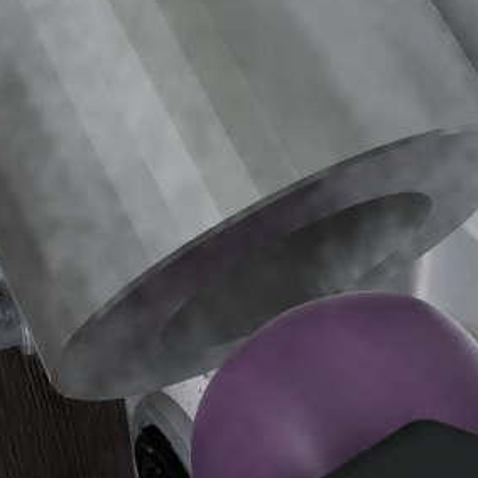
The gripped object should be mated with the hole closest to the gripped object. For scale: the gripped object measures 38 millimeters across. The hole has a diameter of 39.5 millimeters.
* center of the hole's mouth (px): [300, 275]
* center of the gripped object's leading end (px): [289, 309]
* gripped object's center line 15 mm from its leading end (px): [344, 423]
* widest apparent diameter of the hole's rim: 307 px
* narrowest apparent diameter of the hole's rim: 74 px
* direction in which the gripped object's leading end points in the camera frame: [-0.45, -0.85, 0.29]
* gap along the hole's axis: 5.4 mm
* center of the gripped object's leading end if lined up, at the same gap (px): [320, 311]
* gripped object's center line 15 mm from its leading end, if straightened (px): [348, 421]
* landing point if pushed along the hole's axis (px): [268, 270]
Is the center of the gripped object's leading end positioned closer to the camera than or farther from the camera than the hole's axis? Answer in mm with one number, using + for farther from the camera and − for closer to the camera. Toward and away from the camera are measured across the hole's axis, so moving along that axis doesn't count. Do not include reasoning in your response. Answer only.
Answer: -9.8
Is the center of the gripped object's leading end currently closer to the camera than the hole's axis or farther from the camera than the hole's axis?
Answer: closer
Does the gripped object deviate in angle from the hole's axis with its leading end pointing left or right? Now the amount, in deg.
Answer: right, 2°
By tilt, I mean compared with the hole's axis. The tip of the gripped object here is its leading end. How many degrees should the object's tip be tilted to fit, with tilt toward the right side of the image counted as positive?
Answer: -2°
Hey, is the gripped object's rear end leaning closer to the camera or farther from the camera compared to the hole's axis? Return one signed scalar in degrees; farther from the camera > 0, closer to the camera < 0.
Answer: -1
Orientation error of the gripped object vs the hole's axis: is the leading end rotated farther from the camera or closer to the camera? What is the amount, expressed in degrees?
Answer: farther, 1°
